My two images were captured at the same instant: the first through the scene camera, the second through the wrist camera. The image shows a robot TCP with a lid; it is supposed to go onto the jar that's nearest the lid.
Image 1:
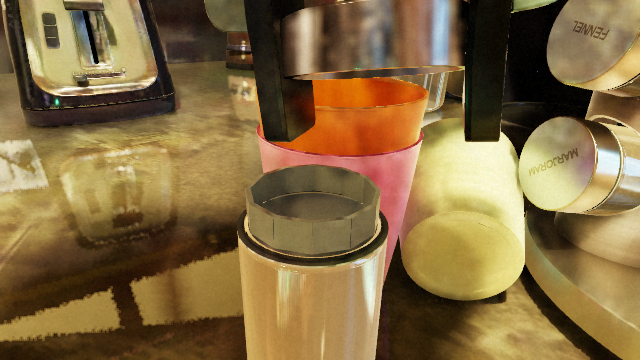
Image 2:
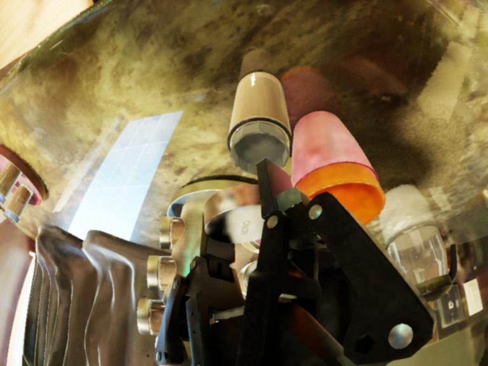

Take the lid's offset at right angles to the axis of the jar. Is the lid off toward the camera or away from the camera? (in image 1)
toward the camera
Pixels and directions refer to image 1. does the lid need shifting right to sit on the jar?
no
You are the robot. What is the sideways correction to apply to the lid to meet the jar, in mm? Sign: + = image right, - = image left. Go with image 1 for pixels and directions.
-14.5 mm
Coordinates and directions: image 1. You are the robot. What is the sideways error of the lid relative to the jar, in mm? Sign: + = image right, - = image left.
+14.5 mm
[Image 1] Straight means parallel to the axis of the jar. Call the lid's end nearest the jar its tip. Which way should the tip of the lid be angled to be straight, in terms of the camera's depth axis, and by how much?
Away from the camera, 12°
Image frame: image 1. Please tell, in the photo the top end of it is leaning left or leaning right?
left
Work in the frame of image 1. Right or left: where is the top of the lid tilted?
left
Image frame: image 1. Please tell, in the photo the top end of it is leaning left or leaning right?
left
